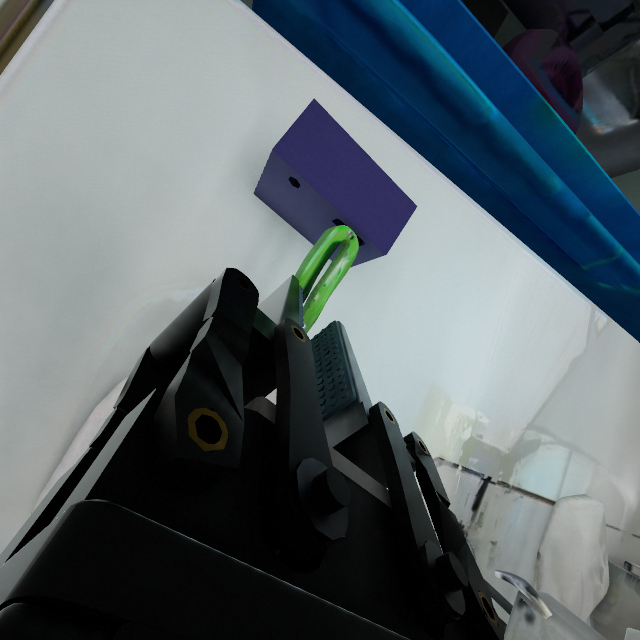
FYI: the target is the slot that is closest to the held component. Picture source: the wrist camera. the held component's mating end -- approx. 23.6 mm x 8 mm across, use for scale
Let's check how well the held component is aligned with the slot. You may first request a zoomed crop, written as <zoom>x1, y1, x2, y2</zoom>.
<zoom>240, 130, 430, 320</zoom>
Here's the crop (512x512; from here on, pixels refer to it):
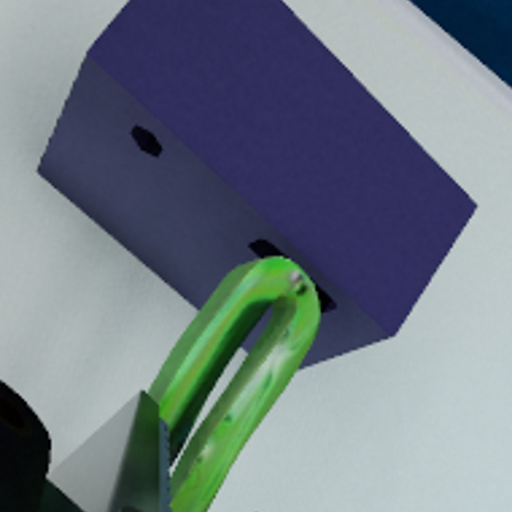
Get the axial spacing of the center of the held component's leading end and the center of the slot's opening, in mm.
6
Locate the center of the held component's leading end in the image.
[295, 273]
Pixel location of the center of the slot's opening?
[293, 276]
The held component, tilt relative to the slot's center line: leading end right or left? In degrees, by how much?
1° left
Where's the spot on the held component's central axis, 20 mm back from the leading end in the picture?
[248, 345]
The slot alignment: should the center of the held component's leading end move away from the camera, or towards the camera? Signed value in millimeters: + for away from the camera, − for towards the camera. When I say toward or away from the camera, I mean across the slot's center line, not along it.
13
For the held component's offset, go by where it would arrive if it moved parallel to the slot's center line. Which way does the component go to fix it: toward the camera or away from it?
Away from the camera, 13 mm.
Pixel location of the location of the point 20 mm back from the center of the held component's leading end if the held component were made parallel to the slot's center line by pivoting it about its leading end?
[245, 346]
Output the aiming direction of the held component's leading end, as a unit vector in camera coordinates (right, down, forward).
[0.51, -0.82, 0.27]
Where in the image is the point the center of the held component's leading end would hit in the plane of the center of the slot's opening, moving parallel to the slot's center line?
[310, 251]
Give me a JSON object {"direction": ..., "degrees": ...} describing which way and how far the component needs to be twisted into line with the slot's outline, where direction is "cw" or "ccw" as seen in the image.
{"direction": "ccw", "degrees": 14}
